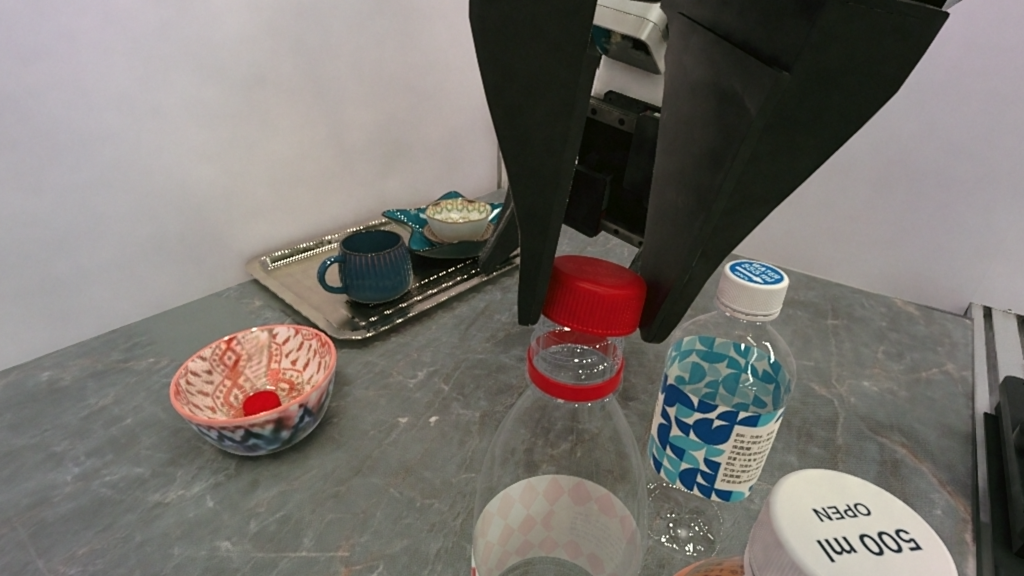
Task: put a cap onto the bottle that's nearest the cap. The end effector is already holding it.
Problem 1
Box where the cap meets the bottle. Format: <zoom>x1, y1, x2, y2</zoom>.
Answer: <zoom>500, 210, 670, 380</zoom>
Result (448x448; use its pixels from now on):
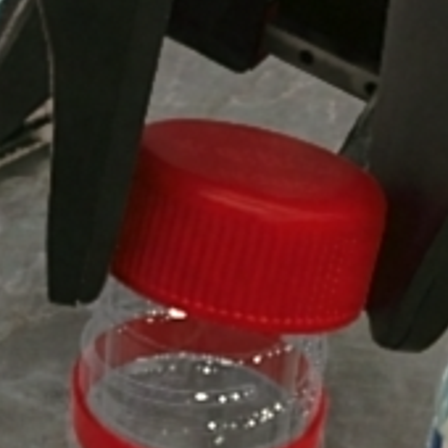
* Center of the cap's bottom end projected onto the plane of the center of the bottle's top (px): x=223, y=303
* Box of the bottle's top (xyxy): [95, 238, 321, 361]
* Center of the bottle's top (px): x=207, y=295
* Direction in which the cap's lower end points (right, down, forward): [-0.17, 0.92, 0.35]
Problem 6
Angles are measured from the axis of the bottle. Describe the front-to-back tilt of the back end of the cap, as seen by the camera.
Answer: Leaning away from the camera
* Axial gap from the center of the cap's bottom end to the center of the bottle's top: 4 mm
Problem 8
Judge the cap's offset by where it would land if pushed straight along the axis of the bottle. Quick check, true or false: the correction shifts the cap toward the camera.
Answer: False
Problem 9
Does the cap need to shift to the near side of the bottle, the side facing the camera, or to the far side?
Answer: far
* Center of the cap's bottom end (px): x=227, y=271
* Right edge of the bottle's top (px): x=323, y=308
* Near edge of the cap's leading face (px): x=225, y=327
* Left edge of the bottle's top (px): x=94, y=282
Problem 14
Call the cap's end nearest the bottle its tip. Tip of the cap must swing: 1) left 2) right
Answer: 2
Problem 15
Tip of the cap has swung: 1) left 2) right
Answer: 1
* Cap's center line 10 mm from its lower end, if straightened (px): x=236, y=187
